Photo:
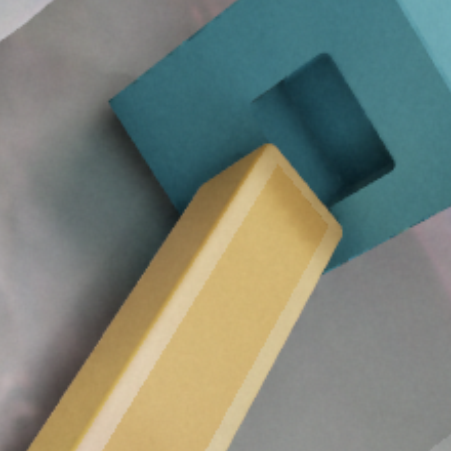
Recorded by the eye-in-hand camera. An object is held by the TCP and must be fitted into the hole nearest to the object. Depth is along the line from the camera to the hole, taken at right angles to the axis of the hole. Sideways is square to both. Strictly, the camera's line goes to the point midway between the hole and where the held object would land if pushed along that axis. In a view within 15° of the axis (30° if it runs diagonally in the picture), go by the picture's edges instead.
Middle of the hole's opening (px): (320, 135)
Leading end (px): (273, 205)
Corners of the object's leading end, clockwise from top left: (200, 183), (271, 136), (347, 228), (274, 269)
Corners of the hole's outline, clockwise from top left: (245, 105), (326, 48), (398, 167), (314, 216)
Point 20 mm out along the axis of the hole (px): (272, 172)
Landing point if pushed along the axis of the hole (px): (280, 199)
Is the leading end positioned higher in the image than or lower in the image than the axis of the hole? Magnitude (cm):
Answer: Lower, 0.5 cm
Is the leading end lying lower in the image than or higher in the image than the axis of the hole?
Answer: Lower
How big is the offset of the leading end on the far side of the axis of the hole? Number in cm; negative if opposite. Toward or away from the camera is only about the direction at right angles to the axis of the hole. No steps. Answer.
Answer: 1.7
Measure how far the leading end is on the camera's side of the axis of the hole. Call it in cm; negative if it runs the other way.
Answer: -1.7
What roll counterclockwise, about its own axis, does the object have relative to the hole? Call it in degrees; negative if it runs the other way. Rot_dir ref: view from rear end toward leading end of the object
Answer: 0
